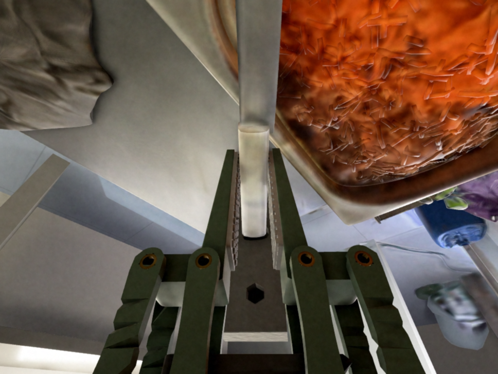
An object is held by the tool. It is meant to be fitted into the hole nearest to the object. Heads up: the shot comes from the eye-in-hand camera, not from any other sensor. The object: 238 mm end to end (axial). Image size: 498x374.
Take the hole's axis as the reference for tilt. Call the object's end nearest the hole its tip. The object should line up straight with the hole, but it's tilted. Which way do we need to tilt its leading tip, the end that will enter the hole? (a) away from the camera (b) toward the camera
b
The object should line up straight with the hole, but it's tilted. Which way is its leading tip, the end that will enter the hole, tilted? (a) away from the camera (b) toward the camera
a
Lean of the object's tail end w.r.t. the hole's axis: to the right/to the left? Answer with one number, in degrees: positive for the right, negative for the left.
6
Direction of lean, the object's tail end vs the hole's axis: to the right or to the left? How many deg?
6° right
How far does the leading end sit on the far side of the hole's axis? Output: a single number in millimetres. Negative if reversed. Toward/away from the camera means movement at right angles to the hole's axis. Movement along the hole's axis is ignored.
-8
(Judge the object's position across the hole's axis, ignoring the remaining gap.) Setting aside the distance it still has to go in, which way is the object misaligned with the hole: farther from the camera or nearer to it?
Nearer
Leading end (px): (254, 233)
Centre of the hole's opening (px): (255, 232)
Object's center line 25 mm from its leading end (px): (253, 219)
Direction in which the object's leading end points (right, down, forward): [0.02, 0.64, 0.77]
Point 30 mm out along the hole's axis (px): (251, 214)
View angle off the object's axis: 28°
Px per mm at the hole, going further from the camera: 0.9
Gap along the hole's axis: 11 mm
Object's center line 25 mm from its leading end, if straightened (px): (250, 217)
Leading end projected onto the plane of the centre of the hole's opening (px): (255, 239)
